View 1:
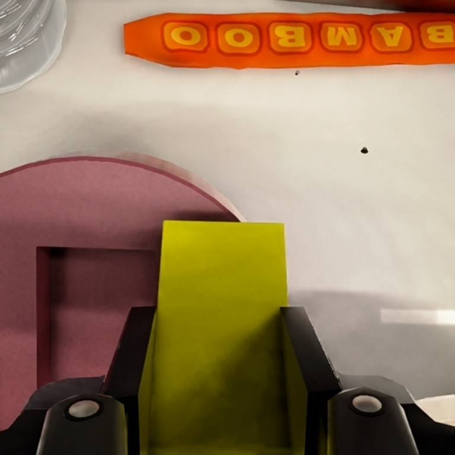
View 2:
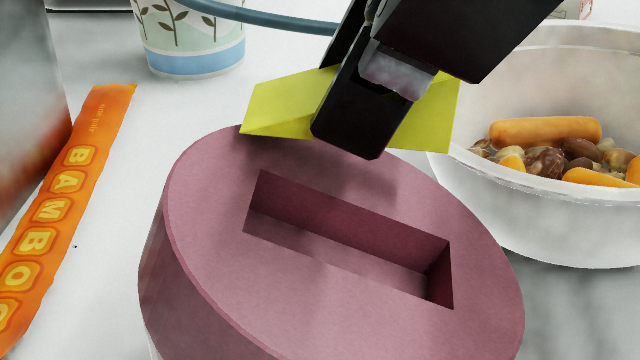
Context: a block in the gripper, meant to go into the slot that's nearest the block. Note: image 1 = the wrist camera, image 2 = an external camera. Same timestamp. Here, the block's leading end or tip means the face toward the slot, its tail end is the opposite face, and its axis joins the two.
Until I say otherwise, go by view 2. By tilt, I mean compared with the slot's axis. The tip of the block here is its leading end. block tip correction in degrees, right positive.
-17
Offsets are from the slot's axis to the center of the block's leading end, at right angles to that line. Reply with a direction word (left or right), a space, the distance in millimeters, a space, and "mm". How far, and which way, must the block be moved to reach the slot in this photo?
right 17.5 mm
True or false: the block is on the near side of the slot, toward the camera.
False
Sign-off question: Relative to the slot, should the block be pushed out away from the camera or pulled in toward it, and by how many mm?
In toward the camera, 30.0 mm
